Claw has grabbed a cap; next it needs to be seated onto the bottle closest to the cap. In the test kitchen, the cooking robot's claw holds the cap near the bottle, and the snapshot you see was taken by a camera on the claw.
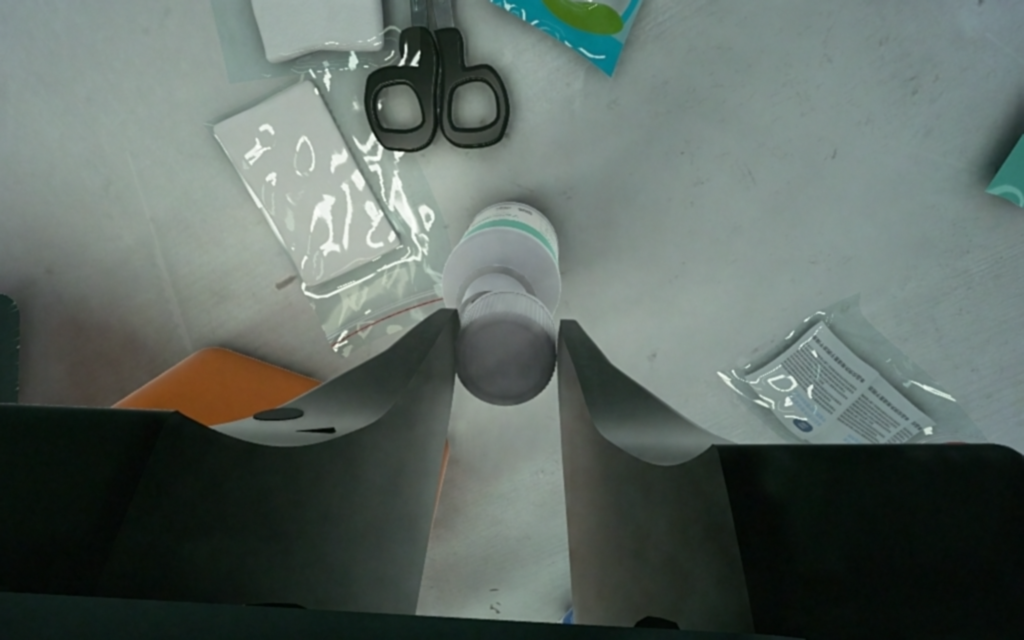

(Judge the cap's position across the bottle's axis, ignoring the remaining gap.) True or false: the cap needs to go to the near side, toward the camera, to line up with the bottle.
False
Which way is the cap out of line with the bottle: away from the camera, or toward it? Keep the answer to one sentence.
It is out of line toward the camera.
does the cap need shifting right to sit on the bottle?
no
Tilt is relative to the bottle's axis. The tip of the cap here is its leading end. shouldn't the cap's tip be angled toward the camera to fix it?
yes
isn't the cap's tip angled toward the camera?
no
